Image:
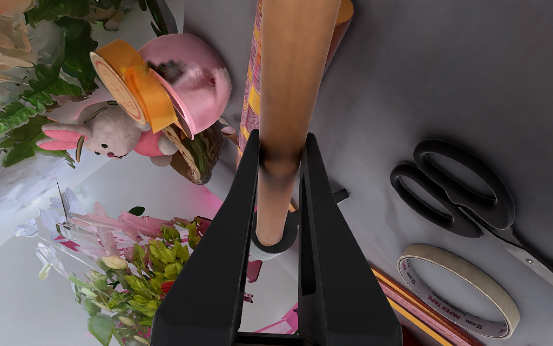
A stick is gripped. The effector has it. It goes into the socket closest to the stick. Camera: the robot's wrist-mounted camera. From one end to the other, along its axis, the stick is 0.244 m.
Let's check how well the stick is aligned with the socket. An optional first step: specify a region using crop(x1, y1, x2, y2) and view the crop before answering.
crop(210, 180, 310, 280)
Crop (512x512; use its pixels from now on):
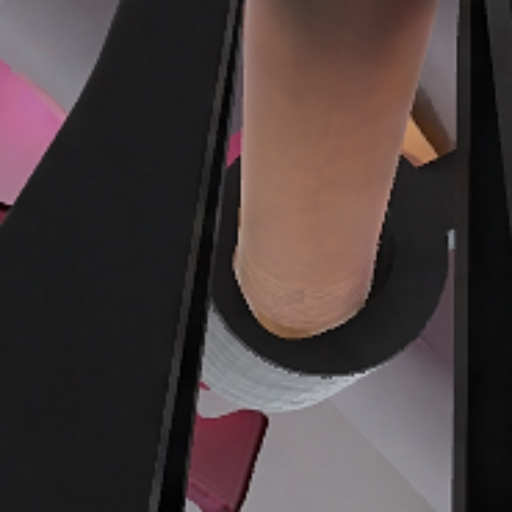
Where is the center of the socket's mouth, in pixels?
[325, 247]
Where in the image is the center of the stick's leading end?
[303, 270]
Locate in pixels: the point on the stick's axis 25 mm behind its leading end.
[311, 213]
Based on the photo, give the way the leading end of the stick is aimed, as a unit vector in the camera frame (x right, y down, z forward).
[-0.06, 0.43, 0.90]
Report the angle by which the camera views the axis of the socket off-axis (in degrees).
12.7
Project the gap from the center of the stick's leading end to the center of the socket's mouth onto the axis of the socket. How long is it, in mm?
Can't tell exactly from nearly end-on: roughly 0 to 7 mm. A side view would settle it.
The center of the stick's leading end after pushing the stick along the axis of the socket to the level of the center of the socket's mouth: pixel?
[299, 275]
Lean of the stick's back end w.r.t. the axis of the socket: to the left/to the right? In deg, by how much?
5.7° left
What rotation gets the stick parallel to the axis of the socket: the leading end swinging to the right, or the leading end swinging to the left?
left
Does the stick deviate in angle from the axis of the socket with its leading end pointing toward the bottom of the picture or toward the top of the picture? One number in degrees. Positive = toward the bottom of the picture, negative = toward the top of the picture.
7.4
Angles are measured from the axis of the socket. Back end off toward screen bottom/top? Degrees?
Toward screen top, 7.4°
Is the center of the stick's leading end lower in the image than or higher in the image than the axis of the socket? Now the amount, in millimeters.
3.9 mm lower
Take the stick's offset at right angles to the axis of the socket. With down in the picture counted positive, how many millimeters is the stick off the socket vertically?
3.9 mm
